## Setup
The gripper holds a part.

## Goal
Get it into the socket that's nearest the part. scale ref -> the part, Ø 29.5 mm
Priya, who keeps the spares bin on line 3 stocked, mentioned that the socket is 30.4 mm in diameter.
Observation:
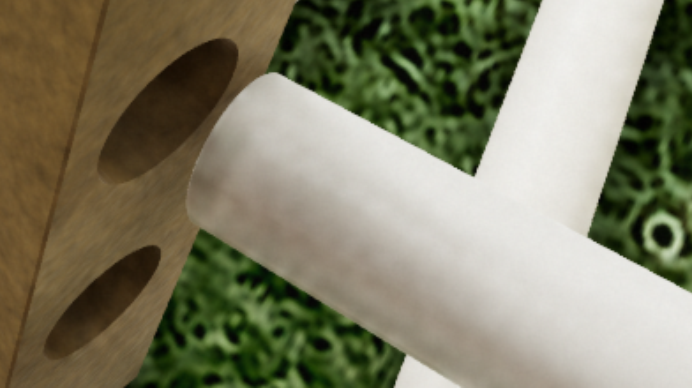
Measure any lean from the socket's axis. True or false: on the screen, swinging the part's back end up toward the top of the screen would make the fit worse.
True
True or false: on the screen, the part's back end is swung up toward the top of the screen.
True
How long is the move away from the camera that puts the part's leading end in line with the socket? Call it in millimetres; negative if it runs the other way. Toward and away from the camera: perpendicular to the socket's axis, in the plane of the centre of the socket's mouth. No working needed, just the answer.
-20.1
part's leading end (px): (235, 148)
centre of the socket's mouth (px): (169, 113)
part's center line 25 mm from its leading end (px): (361, 220)
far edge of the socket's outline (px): (192, 133)
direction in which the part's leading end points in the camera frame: [-0.80, -0.44, 0.41]
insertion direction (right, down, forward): [-0.68, -0.63, 0.37]
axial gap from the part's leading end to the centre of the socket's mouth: 5.9 mm
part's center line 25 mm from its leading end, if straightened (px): (342, 248)
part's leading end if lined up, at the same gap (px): (195, 137)
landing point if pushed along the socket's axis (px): (212, 126)
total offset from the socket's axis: 20.3 mm
